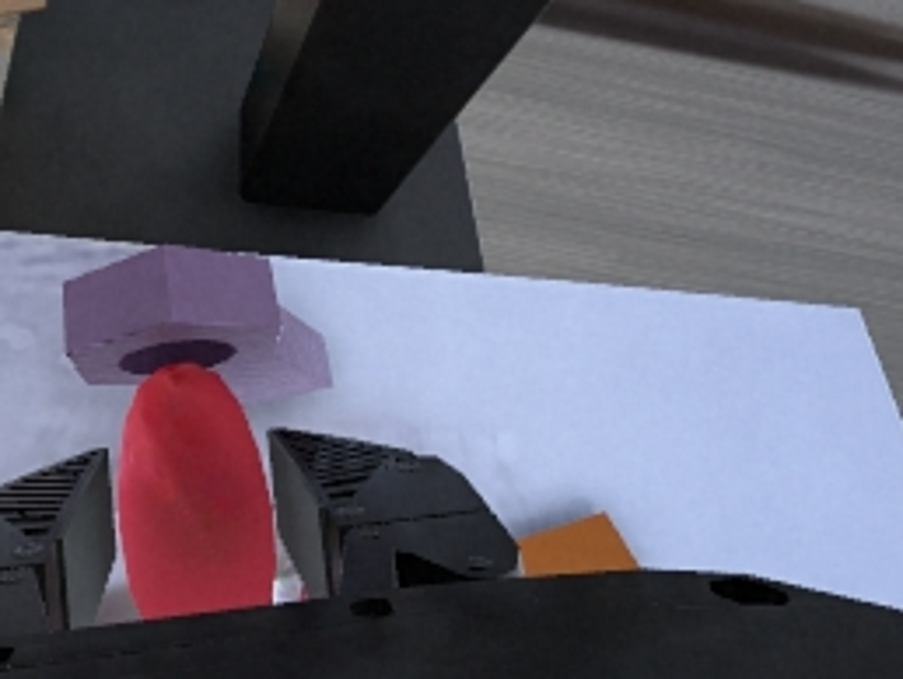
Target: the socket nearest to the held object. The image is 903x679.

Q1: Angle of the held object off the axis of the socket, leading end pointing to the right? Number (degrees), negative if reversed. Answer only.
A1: 0
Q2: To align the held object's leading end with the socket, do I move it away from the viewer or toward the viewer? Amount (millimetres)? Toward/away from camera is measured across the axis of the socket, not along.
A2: Unclear from this view: probably between 4 mm toward and 12 mm away. I'd look again from closer, or from another side.
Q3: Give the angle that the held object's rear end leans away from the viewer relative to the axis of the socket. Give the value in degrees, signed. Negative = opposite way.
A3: 0
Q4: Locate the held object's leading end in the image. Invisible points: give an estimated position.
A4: [177, 366]
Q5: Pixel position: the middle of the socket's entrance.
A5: [177, 358]
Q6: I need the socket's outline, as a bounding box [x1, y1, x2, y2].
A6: [117, 339, 237, 375]
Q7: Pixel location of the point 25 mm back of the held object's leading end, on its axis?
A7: [188, 459]
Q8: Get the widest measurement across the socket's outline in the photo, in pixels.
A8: 121
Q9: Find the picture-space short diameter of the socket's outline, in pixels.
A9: 33
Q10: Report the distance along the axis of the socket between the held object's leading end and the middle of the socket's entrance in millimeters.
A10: 4 mm
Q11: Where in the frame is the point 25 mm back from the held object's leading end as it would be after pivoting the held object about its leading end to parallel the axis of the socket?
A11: [188, 459]
